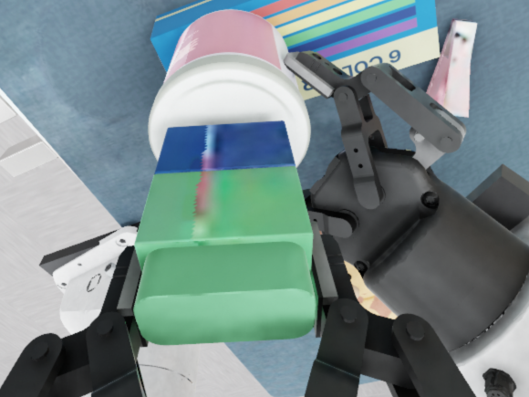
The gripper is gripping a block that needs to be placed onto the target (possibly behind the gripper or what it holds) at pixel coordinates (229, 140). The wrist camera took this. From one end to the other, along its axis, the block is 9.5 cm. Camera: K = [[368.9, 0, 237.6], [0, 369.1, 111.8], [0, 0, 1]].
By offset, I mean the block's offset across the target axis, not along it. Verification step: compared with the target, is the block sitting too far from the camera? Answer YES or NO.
YES

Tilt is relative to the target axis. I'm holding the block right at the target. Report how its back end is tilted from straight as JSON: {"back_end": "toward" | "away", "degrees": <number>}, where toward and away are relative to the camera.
{"back_end": "toward", "degrees": 3}

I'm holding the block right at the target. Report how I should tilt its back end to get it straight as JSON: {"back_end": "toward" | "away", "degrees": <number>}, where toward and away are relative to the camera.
{"back_end": "away", "degrees": 3}

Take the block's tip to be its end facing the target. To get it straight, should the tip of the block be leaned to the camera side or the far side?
Lean it 3° to the camera side.
